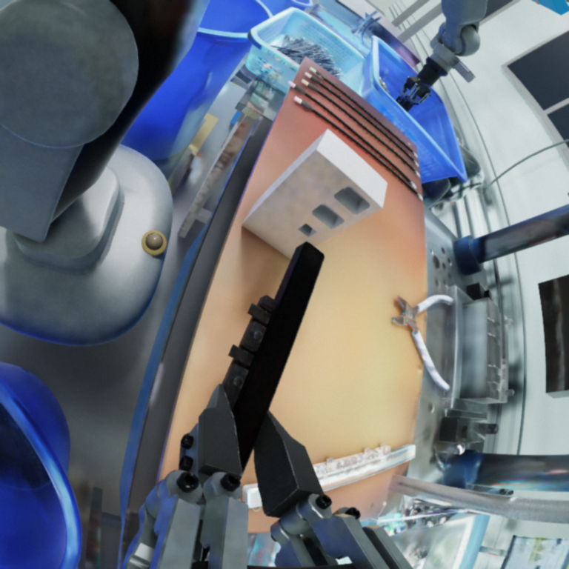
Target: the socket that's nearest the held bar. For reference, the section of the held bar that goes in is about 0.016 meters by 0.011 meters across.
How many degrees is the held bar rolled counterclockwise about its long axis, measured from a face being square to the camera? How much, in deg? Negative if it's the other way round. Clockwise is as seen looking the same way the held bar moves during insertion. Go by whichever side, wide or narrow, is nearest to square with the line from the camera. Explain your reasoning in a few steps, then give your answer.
Across its leading end, its midline runs from [302, 242] to [320, 257]
Square to the camera, that would run from [299, 245] to [323, 254]
So it's rolled about 26° clockwise
Answer: -26

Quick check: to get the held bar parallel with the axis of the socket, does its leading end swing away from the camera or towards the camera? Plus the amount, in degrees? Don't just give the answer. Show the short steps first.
If it were straight, the held bar would be seen about 54° from end-on
It's seen about 53° from end-on
Its rear end leans 54 - 53 = 1° towards the camera, so its leading end points away from the camera
Answer: 1 degree towards

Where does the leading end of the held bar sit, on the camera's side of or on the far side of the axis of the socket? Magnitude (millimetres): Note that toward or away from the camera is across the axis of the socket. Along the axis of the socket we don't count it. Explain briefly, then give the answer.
Leading end at [311, 250], socket at [327, 216]
Gap along the axis ≈ 27.0 mm
Pushed straight in, it lands at [323, 219]
Its miss has a component of 3.6 px away from the camera
Scale that way ≈ 1.03 px/mm
Offset = 3.6 / 1.03 = 3.5 mm
Answer: 3.5 mm to the far side

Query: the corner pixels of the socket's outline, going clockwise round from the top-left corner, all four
[310, 212], [323, 202], [345, 221], [331, 229]

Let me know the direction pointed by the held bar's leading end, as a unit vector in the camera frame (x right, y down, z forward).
[0.34, -0.81, 0.48]

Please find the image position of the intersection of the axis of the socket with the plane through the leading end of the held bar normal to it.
[315, 248]
